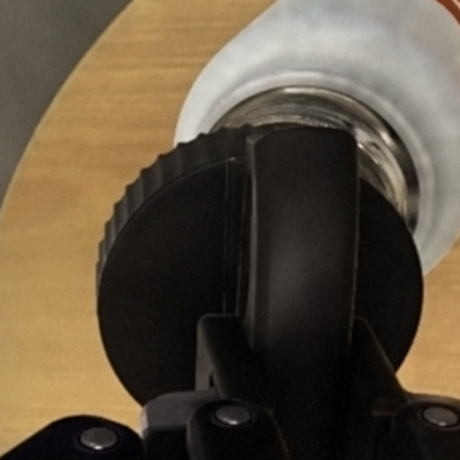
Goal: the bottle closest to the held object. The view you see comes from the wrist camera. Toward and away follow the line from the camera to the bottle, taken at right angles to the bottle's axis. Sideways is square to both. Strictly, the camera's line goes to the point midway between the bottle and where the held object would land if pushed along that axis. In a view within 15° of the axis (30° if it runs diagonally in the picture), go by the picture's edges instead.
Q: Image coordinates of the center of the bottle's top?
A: (288, 221)
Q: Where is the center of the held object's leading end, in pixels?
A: (249, 273)
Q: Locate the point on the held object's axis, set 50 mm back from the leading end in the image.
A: (282, 380)
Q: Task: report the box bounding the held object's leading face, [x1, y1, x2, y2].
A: [95, 122, 401, 405]
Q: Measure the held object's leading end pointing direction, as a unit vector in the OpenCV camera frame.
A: [-0.03, -0.45, 0.89]
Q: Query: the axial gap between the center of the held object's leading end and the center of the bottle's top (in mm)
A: 43 mm
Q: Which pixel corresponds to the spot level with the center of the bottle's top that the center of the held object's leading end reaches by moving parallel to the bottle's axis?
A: (291, 202)
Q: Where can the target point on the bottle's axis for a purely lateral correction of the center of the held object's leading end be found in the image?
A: (246, 295)
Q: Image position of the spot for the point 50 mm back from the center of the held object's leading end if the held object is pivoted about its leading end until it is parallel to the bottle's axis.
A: (177, 393)
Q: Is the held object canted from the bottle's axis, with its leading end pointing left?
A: Yes
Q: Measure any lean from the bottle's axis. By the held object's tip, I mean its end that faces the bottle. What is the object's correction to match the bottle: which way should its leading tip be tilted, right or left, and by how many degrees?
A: Right, 17.6 degrees
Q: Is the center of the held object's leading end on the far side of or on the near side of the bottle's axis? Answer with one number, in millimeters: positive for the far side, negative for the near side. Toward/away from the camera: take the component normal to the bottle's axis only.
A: -5
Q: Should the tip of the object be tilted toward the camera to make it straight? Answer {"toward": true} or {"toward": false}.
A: {"toward": true}
